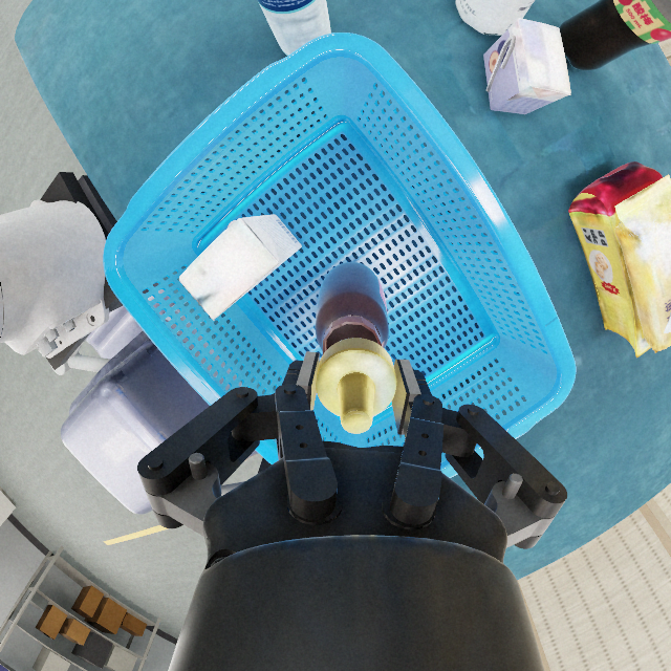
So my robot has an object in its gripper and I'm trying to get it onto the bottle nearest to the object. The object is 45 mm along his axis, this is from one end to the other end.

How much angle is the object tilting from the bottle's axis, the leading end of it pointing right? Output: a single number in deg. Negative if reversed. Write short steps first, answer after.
Leading end at [355, 372]
30 mm back along its center line: [356, 403]
If it were straight, that would be at [356, 403]
The difference has a component of 0.1 px right
At about 2.23 px/mm, that's 0.1 / 2.23 = 0.0 mm
Its rear end leans asin(0.0 / 30) = 0° that way
So: 0
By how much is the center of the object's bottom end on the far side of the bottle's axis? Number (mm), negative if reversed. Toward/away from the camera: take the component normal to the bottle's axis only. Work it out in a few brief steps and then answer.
Leading end at [355, 372], bottle at [351, 349]
Gap along the axis ≈ 19.0 mm
Pushed straight on, it lands at [355, 357]
Its miss has a component of 8.0 px away from the camera
Scale that way ≈ 1.59 px/mm
Offset = 8.0 / 1.59 = 5.0 mm
So: 5.0
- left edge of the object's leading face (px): [317, 372]
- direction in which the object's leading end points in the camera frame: [0.05, -0.36, 0.93]
